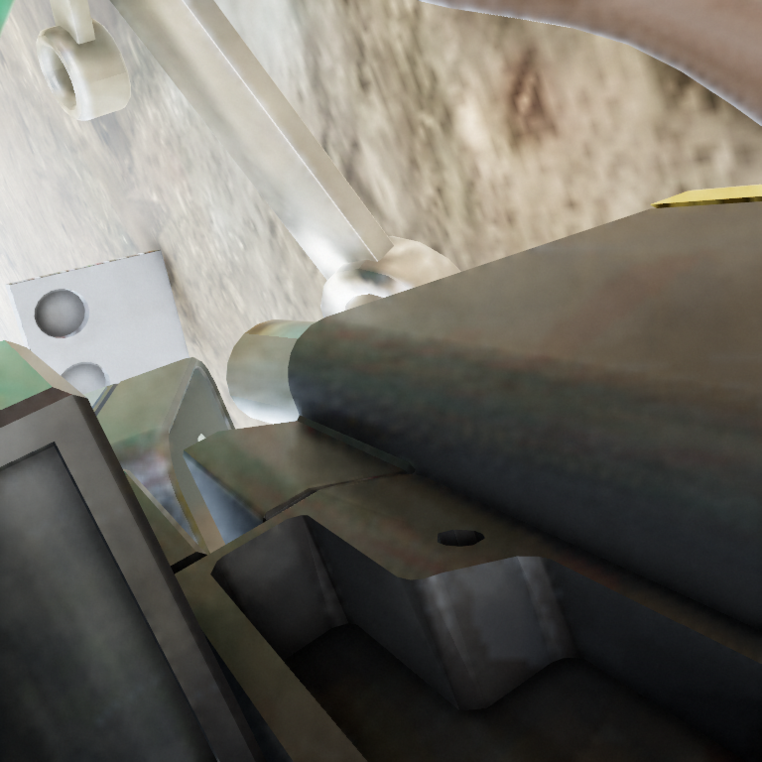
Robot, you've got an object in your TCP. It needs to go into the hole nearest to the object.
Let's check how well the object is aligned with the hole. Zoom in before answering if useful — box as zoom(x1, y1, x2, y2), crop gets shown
zoom(0, 180, 420, 600)
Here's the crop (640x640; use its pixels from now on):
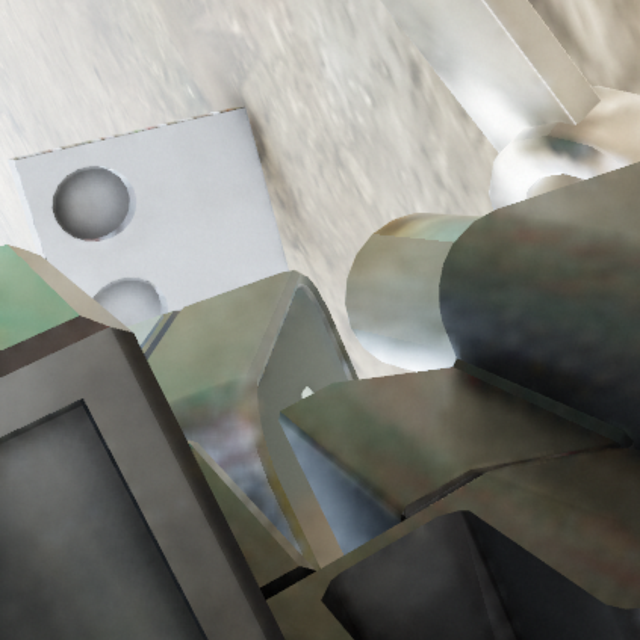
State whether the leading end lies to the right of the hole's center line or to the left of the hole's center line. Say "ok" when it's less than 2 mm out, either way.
Left
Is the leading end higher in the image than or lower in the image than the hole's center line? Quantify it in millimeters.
3.3 mm lower
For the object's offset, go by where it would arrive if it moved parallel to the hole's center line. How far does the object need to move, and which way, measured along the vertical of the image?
3.3 mm toward the top
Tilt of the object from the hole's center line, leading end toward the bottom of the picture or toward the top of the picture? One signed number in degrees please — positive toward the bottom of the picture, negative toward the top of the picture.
1
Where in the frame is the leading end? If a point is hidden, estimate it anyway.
(417, 289)
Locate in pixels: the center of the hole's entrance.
(95, 203)
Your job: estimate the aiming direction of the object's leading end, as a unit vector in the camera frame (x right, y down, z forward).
[-0.60, -0.09, 0.80]
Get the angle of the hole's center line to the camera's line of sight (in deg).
11
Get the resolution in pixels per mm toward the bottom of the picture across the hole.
2.9
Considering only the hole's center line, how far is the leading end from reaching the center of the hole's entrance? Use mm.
Unclear when looking along the axis: roughly 257 to 305 mm. A side view would help.
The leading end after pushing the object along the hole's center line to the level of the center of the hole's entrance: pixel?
(85, 213)
